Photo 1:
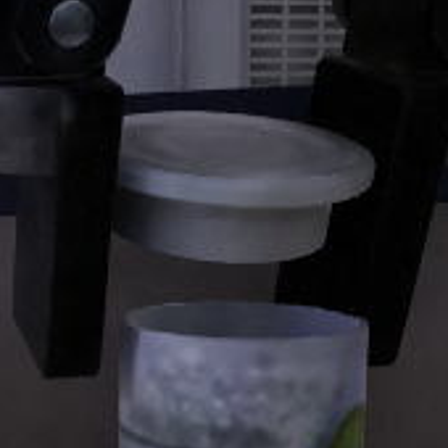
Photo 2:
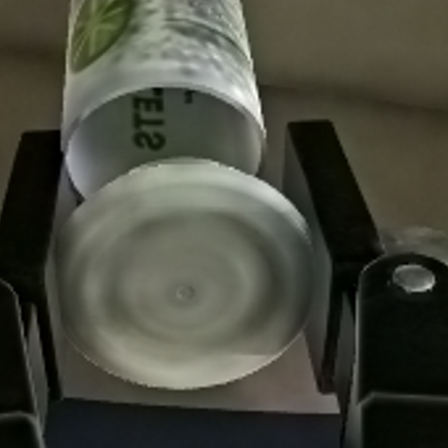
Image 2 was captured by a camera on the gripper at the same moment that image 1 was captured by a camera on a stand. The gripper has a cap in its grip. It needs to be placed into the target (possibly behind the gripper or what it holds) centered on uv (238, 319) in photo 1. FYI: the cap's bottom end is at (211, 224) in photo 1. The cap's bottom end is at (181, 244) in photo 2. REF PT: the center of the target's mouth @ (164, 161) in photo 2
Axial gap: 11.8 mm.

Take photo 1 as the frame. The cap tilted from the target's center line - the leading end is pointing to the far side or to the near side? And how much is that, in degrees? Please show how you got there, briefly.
If it were straight, the cap would be seen about 86° from end-on
It's seen about 72° from end-on
Its tail end leans 86 - 72 = 14° to the near side, so its leading end points to the far side
Answer: 14° to the far side
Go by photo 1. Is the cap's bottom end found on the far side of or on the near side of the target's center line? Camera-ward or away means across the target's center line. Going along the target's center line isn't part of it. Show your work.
Photo 1: leading end at (211, 224), target at (238, 319)
Photo 2: leading end at (181, 244), target at (164, 161)
Let g be the gap along the axis, d the offset away from photo 1's camera, and s the offset to the right in photo 1
s ≈ -3.5 mm
In photo 1 it looks 12.2 mm out along the axis: 0.99 g + 0.16 d = 12.2
In photo 2 it looks 11.5 mm out along the axis: 0.71 g + 0.64 d - 0.29 s = 11.5
Solving: g = 11.8 mm, d = 3.3 mm
Answer: far side
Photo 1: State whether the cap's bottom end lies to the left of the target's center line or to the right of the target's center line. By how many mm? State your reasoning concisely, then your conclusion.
Leading end at (211, 224), target at (238, 319)
Gap along the axis ≈ 11.8 mm
Pushed straight in, it lands at (210, 314)
Its miss has a component of 28.4 px left
Scale that way ≈ 8.16 px/mm
Offset = 28.4 / 8.16 = 3.5 mm
Answer: 3.5 mm left
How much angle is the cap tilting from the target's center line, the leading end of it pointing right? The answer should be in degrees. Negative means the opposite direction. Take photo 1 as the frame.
-7
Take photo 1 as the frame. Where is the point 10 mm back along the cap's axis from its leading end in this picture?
(222, 148)
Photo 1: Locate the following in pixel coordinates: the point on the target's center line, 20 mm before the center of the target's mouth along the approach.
(241, 159)
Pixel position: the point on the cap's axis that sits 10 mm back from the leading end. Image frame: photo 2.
(185, 289)
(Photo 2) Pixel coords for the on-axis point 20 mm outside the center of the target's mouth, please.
(170, 273)
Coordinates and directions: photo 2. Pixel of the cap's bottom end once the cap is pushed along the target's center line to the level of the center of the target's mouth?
(177, 181)
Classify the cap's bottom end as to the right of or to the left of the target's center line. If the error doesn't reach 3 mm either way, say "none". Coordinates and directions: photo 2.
none
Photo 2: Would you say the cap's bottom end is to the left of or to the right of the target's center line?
right
